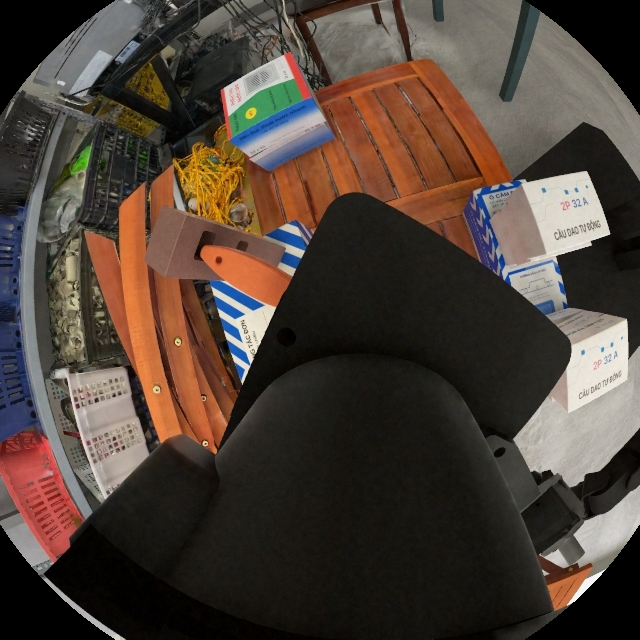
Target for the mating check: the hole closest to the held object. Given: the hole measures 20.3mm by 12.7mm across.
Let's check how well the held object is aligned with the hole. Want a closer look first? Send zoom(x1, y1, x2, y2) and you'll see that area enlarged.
zoom(160, 210, 270, 320)
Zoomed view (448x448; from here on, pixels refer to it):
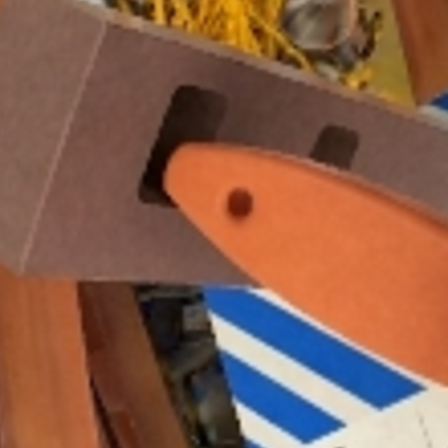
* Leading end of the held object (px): (176, 163)
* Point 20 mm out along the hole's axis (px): (262, 191)
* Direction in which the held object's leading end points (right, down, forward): [-0.88, -0.47, 0.02]
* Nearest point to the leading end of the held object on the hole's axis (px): (192, 153)
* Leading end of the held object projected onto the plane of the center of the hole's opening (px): (166, 157)
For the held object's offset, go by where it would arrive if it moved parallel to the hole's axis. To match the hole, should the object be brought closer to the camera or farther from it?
Farther
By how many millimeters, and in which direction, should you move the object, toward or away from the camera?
2 mm away from the camera
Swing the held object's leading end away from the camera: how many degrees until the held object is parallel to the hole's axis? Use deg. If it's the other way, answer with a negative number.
14.8
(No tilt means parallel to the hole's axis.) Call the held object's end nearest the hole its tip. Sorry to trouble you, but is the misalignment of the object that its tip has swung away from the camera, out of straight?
No
